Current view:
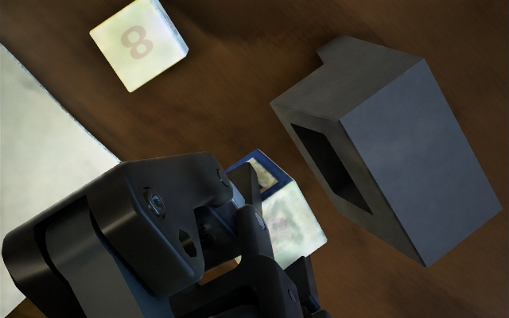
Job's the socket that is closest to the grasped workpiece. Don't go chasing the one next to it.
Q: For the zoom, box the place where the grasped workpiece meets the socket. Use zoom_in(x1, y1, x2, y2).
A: zoom_in(220, 90, 430, 300)
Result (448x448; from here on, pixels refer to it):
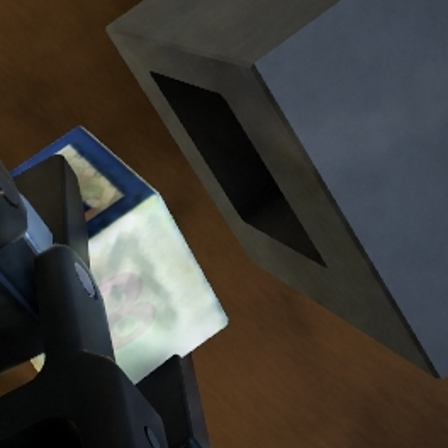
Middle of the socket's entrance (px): [233, 164]
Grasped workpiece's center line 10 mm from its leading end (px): [105, 255]
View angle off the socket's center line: 77°
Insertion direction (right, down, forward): [0.81, -0.58, 0.12]
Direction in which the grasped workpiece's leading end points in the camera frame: [0.81, -0.57, 0.13]
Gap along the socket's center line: 17.4 mm
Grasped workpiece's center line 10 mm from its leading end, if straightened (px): [106, 255]
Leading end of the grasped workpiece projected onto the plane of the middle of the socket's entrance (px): [236, 159]
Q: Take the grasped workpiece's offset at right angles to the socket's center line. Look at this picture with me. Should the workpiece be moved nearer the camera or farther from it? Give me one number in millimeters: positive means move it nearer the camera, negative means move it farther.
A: -3.9 mm
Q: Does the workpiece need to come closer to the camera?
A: No.
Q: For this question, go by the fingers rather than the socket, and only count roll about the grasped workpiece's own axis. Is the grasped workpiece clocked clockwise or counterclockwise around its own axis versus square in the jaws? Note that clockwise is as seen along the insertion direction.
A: Clockwise
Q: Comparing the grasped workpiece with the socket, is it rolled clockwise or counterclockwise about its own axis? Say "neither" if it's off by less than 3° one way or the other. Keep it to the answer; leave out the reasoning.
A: Clockwise
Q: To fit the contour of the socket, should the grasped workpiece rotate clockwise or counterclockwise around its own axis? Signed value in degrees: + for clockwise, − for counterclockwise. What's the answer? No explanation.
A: -14
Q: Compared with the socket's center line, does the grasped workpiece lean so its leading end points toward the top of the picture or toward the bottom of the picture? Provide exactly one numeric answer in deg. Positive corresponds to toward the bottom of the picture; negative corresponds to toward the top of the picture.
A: 1
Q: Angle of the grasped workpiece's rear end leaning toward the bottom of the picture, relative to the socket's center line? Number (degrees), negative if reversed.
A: -1
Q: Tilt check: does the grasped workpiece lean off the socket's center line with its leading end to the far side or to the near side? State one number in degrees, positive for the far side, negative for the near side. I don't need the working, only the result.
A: 1
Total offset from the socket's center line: 3.9 mm
